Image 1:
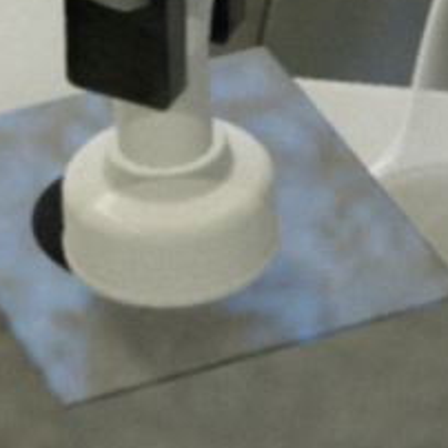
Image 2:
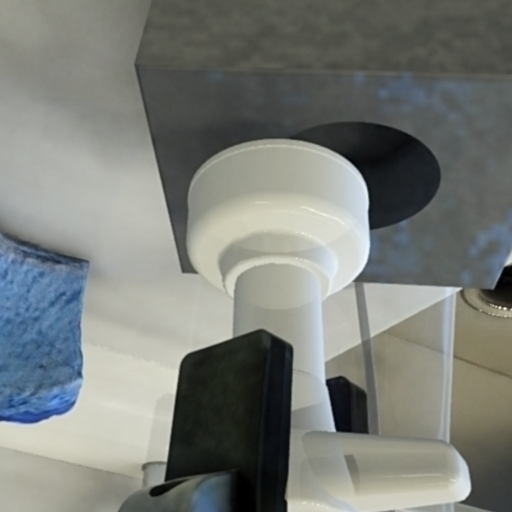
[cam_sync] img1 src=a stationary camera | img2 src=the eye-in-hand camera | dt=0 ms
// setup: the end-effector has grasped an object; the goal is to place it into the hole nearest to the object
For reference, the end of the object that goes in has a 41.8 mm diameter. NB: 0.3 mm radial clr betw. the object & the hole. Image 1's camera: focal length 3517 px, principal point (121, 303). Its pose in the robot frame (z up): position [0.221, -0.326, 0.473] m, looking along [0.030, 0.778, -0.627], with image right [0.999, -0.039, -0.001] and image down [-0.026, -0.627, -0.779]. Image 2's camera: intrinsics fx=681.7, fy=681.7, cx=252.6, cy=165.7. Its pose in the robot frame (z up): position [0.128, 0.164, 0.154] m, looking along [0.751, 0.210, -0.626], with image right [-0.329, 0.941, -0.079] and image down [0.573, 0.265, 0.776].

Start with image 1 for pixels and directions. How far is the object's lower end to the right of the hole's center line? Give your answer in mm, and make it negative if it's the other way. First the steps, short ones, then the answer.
Leading end at (172, 241), hole at (140, 220)
Gap along the axis ≈ 6.9 mm
Pushed straight in, it lands at (172, 269)
Its miss has a component of 32.8 px to the right
Scale that way ≈ 5.14 px/mm
Offset = 32.8 / 5.14 = 6.4 mm
=> 6.4
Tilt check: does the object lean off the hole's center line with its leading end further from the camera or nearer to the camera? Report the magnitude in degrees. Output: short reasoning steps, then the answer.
If it were straight, the object would be seen about 52° from end-on
It's seen about 53° from end-on
Its rear end leans 53 - 52 = 1° further from the camera, so its leading end points nearer to the camera
=> Nearer, 1 deg
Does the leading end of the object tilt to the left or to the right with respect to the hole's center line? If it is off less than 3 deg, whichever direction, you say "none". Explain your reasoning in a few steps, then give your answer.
Leading end at (172, 241)
20 mm back along its center line: (166, 155)
If it were straight, that would be at (173, 157)
The difference has a component of 7.4 px to the left
At about 5.32 px/mm, that's 7.4 / 5.32 = 1.4 mm
Its rear end leans asin(1.4 / 20) = 4° that way, so its leading end points to the right
=> Right
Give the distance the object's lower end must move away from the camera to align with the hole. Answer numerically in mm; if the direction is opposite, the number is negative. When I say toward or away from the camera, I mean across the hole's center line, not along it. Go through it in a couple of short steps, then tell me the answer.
Image 1: leading end at (172, 241), hole at (140, 220)
Image 2: leading end at (277, 200), hole at (349, 181)
Let g be the gap along the axis, d the offset away from image 1's camera, and s the offset to the right in image 1
s ≈ 6.4 mm
In image 1 it looks -4.0 mm out along the axis: 0.79 g + 0.61 d = -4.0
In image 2 it looks -16.7 mm across the axis (right is positive): 0.88 d - 0.48 s = -16.7
Solving: g = 6.9 mm, d = -15.5 mm
=> 15.5
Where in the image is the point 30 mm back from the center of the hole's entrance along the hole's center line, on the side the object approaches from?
(140, 95)
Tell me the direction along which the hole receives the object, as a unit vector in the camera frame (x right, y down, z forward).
[0.00, 0.78, 0.63]
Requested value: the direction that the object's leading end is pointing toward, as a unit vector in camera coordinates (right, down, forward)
[0.07, 0.79, 0.61]
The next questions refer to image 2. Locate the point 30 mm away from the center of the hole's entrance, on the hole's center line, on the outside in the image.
(350, 293)
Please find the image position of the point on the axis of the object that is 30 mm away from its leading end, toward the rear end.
(276, 314)
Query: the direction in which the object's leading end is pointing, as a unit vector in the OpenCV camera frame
[0.03, -0.74, 0.67]
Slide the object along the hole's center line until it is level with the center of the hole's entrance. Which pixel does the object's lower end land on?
(279, 177)
